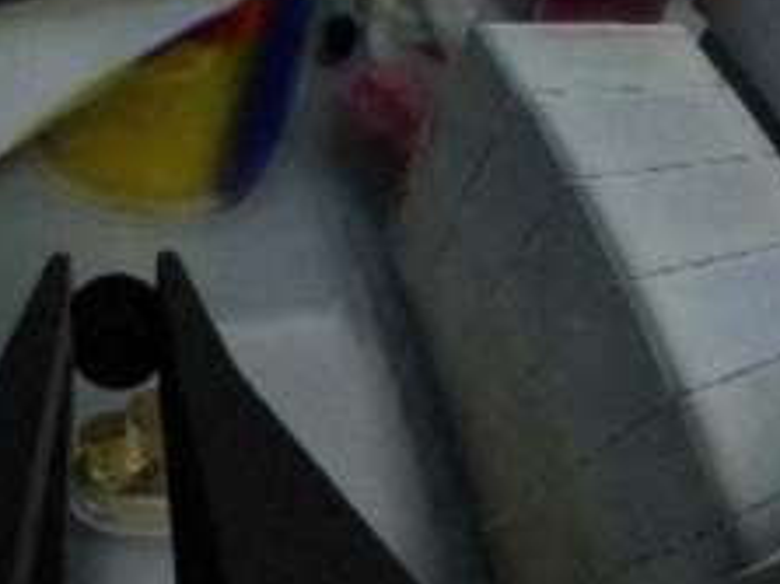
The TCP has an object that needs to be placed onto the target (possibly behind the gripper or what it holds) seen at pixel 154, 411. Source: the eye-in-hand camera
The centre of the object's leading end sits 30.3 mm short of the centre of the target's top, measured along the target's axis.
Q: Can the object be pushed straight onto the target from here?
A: Not yet. Swing the object's rear end 12.4° nearer to the camera, pivoting on its lower end. Move the object 0.69 cm to the right and 0.22 cm further from the camera. Then guide it straight on.
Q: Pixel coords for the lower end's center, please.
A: (117, 357)
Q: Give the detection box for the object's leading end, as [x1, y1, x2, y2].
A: [74, 324, 161, 392]
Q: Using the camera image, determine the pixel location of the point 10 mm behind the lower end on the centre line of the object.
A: (116, 319)
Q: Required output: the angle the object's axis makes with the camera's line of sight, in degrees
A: 38.7°
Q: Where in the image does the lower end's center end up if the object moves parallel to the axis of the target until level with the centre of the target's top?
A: (121, 421)
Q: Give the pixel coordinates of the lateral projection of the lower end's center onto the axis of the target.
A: (157, 345)
